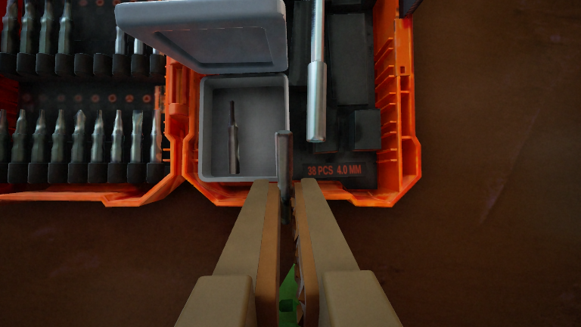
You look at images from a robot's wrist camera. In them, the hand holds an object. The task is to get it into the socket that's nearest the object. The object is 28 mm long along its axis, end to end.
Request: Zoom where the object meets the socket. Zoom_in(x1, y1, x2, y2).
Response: zoom_in(130, 57, 400, 327)
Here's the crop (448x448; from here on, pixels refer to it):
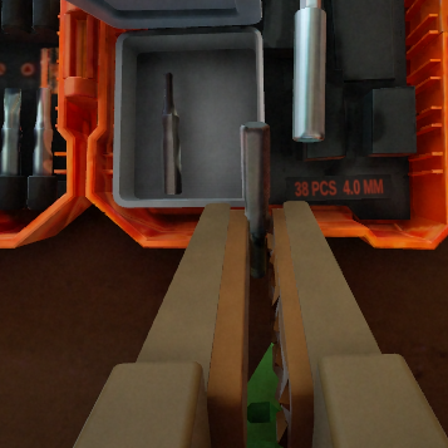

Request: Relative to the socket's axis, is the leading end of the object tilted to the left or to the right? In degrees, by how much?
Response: 1° left

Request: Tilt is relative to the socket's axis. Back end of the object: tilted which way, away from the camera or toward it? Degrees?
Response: Toward the camera, 26°

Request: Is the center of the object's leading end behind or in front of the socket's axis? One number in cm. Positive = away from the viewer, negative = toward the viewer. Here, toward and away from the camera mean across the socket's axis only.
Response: 0.85

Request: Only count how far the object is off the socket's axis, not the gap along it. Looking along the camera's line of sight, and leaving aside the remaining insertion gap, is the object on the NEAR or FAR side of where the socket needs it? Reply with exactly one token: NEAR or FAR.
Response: FAR
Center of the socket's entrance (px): (260, 412)
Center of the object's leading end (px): (258, 274)
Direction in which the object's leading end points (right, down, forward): [0.01, 0.92, 0.40]
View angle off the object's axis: 51°
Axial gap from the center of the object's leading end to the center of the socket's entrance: 1.92 cm
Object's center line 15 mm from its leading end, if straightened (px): (254, 192)
